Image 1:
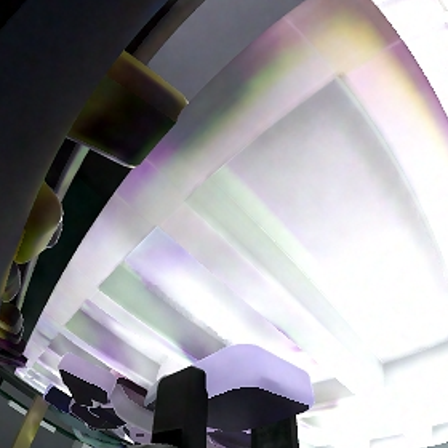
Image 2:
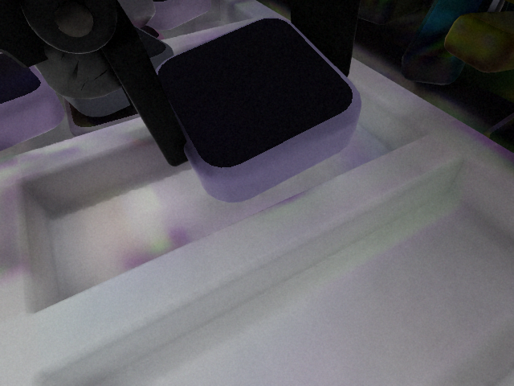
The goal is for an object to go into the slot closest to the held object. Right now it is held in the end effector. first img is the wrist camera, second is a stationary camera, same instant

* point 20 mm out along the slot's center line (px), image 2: (230, 106)
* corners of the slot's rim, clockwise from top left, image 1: (155, 225), (358, 397), (285, 410), (97, 285)
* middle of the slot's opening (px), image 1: (243, 354)
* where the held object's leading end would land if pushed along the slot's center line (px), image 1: (245, 345)
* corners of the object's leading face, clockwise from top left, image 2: (160, 103), (281, 48), (364, 141), (220, 217)

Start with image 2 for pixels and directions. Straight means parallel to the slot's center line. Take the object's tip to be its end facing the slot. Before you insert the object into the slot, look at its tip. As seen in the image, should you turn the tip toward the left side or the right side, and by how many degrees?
The left side, 5 degrees

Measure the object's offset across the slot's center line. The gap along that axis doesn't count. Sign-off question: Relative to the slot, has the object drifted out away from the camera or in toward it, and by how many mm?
In toward the camera, 3.2 mm

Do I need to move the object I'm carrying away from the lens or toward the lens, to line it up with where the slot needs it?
I need to move it away from the lens.

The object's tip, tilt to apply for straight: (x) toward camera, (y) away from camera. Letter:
x
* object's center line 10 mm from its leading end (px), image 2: (251, 97)
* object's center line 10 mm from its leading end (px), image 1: (239, 401)
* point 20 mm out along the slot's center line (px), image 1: (234, 393)
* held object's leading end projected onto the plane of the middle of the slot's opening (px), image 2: (256, 161)
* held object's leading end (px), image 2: (255, 121)

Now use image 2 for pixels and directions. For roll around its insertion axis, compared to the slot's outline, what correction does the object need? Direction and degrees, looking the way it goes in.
Counterclockwise 2°

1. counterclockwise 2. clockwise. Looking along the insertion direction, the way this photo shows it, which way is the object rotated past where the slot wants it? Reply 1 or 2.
2
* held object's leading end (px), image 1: (237, 378)
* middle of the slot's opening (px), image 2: (235, 156)
